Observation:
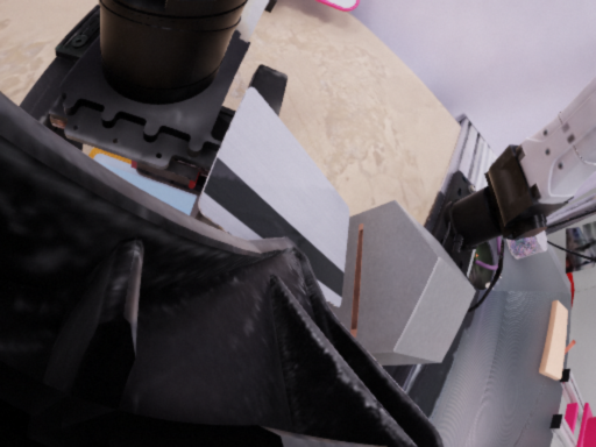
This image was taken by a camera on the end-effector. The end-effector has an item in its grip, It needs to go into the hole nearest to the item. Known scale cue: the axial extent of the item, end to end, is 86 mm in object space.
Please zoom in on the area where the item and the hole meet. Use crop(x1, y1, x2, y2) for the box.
crop(120, 50, 480, 410)
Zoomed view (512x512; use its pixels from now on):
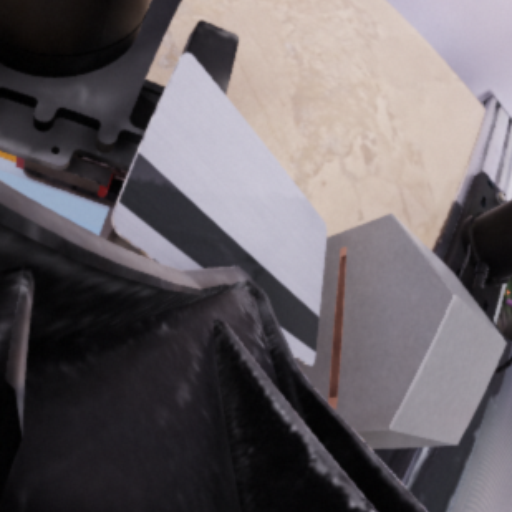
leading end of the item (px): [320, 292]
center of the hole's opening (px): [338, 322]
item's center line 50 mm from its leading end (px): [241, 211]
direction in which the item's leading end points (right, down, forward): [0.52, 0.49, 0.69]
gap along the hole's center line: 17.5 mm
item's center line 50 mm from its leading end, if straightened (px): [206, 225]
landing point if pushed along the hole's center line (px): [350, 309]
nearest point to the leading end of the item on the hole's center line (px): [308, 306]
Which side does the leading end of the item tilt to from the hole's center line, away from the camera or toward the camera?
away
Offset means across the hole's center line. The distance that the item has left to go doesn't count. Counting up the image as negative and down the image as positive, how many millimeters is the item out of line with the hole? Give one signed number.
-6.4 mm
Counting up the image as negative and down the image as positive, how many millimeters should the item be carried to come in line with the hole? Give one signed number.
+6.4 mm
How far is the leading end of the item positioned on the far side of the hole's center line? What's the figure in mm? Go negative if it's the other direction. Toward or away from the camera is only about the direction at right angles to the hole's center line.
-1.9
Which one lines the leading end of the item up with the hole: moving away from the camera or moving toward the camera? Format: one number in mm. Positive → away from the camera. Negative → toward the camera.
1.9
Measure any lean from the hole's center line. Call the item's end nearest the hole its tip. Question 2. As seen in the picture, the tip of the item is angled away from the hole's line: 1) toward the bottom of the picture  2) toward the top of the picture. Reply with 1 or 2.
1
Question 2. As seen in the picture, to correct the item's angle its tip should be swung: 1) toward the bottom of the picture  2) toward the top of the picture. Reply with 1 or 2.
2
